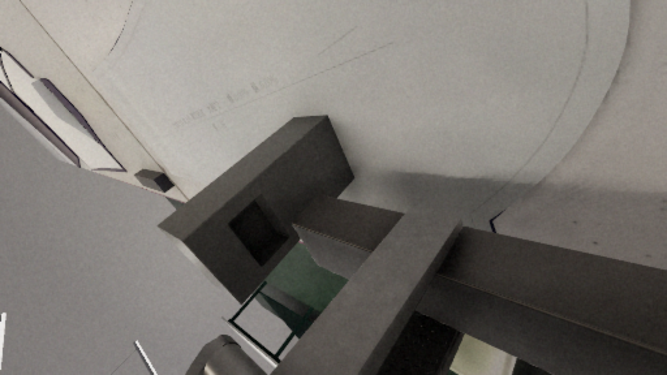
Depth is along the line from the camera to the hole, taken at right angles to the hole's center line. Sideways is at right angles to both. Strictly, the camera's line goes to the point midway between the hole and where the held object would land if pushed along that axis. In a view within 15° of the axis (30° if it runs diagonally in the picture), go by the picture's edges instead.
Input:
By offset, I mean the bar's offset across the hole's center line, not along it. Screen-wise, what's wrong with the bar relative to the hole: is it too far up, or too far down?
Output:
It's too far up on the screen.
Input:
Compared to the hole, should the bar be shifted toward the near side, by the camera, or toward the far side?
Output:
Toward the near side, 21.7 mm.
